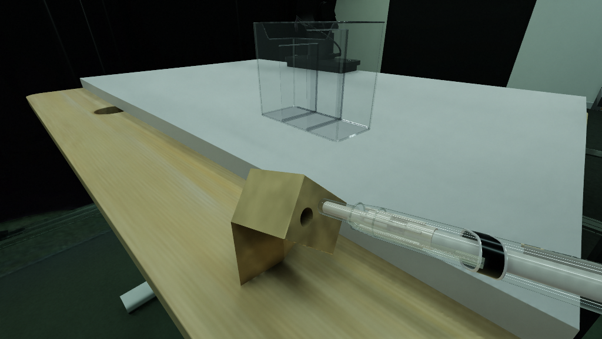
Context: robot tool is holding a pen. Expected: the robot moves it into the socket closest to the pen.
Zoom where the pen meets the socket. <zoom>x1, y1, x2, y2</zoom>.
<zoom>270, 160, 390, 280</zoom>
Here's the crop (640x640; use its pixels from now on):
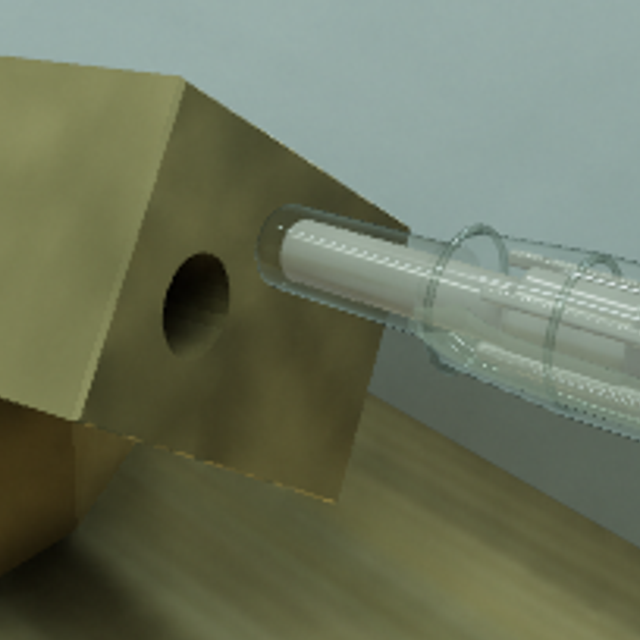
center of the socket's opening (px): [197, 306]
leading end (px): [277, 243]
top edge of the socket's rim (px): [208, 252]
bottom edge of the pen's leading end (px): [266, 284]
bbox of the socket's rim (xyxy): [162, 252, 229, 359]
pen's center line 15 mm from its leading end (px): [442, 292]
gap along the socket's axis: 2.8 mm
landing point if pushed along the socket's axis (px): [247, 237]
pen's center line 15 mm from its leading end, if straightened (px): [449, 277]
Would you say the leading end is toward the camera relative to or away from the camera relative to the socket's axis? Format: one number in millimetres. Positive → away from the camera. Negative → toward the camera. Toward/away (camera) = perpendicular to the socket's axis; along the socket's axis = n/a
4.7
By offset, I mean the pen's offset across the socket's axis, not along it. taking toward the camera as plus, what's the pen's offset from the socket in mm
-4.7 mm
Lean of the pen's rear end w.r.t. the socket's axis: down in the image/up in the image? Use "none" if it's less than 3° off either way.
down
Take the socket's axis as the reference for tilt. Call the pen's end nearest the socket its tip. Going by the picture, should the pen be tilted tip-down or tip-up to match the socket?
tip-down
